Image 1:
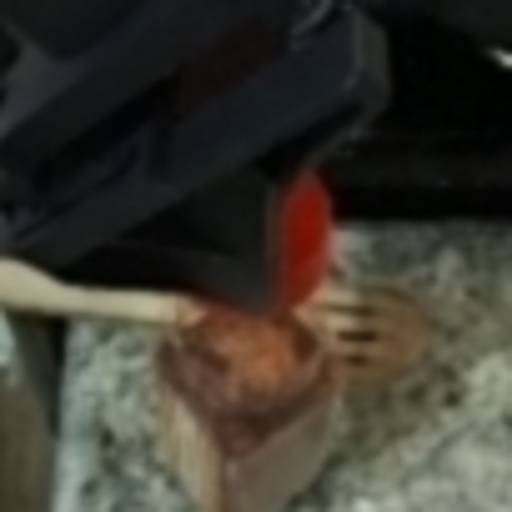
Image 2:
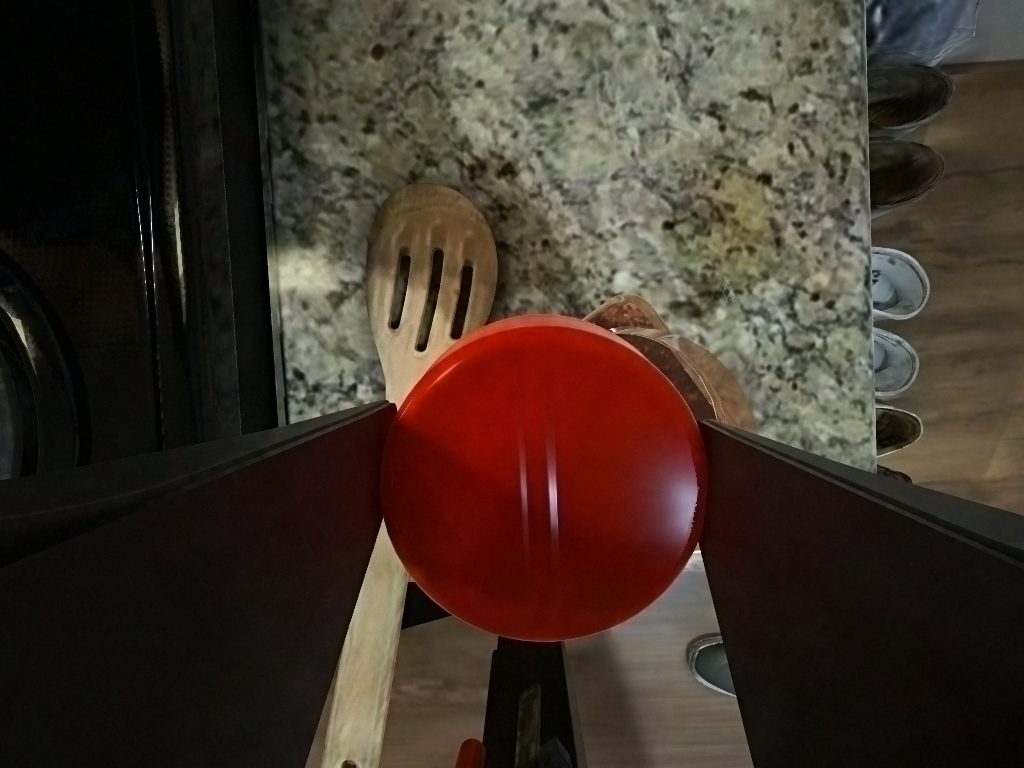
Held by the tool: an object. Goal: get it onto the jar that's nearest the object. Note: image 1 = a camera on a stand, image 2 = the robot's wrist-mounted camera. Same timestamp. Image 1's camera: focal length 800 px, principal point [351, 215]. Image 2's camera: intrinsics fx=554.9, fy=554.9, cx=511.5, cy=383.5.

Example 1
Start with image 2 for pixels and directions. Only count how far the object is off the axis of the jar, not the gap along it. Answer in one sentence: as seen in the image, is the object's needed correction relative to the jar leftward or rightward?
Its needed correction is rightward.
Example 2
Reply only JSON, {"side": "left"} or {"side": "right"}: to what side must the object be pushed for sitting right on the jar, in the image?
{"side": "right"}
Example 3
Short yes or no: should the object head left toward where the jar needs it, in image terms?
No
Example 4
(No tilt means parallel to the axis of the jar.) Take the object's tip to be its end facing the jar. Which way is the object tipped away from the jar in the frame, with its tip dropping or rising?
rising
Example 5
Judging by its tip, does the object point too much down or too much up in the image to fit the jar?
up
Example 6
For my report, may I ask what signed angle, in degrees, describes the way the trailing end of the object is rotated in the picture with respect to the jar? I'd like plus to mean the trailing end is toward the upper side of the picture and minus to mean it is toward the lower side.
-8.5°
